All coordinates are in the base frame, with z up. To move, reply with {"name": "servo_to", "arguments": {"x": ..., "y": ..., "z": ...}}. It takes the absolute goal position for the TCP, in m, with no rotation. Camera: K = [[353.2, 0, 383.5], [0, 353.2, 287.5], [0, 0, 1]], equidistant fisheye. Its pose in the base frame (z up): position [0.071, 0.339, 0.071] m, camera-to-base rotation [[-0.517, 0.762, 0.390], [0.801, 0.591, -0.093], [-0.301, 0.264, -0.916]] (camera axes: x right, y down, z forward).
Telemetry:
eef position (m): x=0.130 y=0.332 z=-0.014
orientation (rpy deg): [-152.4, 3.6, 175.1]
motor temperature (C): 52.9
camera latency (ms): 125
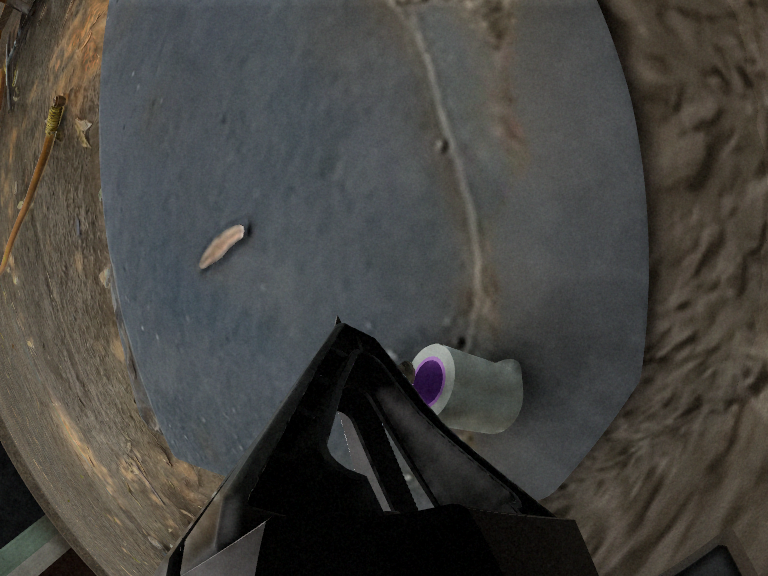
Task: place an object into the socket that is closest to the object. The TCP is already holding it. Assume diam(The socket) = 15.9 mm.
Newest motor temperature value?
52.9 C
